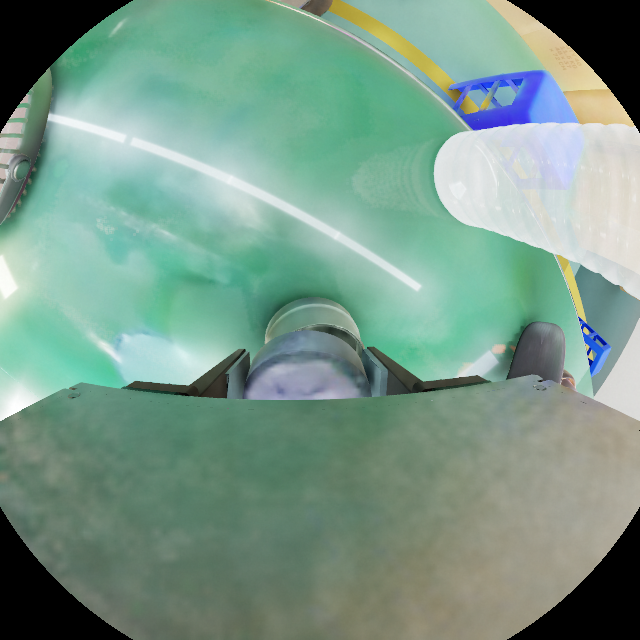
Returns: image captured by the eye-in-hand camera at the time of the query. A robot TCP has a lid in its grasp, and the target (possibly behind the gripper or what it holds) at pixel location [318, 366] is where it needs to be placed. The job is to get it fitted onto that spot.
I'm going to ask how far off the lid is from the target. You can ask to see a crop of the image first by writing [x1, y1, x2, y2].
[190, 250, 410, 470]
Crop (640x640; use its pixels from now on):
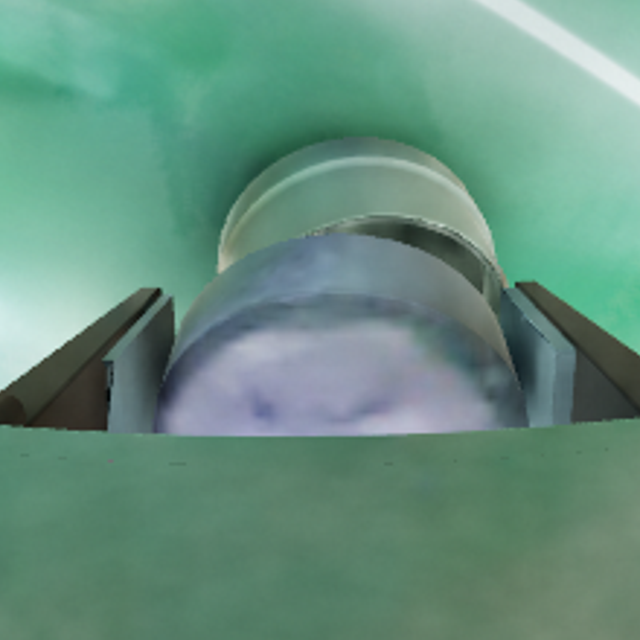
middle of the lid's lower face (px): (339, 383)
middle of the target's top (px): (373, 339)
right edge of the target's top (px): (513, 305)
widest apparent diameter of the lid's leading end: 335 px
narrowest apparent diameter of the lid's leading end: 262 px
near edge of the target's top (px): (347, 213)
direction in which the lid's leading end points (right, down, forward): [-0.05, -0.42, 0.91]
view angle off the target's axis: 39°
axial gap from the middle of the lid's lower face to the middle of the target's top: 12.8 mm
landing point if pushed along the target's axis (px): (331, 341)
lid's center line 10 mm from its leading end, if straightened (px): (347, 421)
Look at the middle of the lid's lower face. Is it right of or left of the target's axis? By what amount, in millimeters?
left, 8.1 mm
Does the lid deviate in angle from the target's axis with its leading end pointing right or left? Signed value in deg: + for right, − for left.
6
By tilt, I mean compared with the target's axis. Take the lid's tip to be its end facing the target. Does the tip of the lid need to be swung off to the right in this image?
No.
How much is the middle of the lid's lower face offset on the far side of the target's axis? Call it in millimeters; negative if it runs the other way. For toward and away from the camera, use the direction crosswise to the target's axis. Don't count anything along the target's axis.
-1.7
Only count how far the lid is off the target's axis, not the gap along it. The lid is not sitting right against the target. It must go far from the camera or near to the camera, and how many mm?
Far from the camera, by 1.7 mm.
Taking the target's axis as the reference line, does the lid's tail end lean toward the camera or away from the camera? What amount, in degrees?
toward, 4°
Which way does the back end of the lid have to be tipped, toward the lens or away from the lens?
Away from the lens
